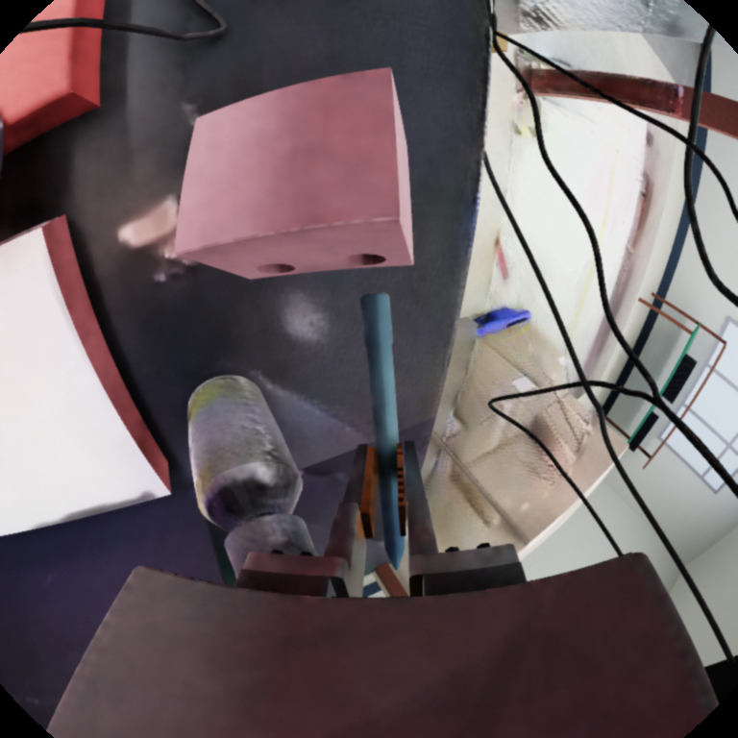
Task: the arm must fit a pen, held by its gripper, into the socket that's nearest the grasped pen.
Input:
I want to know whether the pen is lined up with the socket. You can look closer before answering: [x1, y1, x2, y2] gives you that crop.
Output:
[300, 240, 500, 440]
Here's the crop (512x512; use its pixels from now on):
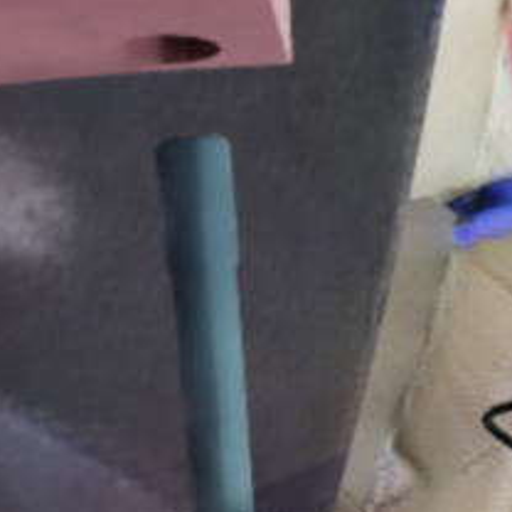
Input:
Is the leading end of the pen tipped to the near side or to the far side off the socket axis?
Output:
near side
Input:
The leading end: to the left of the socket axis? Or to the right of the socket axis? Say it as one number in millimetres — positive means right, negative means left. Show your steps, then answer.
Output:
Leading end at (190, 136), socket at (165, 50)
Gap along the axis ≈ 10.8 mm
Pushed straight in, it lands at (189, 65)
Its miss has a component of 24.1 px right
Scale that way ≈ 6.95 px/mm
Offset = 24.1 / 6.95 = 3.5 mm
Answer: 3.5
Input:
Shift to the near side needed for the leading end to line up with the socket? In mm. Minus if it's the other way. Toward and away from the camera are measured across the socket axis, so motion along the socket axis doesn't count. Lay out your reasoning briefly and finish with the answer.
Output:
Leading end at (190, 136), socket at (165, 50)
Gap along the axis ≈ 10.8 mm
Pushed straight in, it lands at (189, 65)
Its miss has a component of 15.5 px to the far side
Scale that way ≈ 1.73 px/mm
Offset = 15.5 / 1.73 = 9.0 mm
Answer: 9.0
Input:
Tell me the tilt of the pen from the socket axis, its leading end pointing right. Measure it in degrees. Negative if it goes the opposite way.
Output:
-4
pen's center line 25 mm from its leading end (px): (205, 301)
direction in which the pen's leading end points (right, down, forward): [-0.09, -0.97, -0.21]
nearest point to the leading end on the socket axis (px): (166, 125)
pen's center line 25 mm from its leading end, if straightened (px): (193, 305)
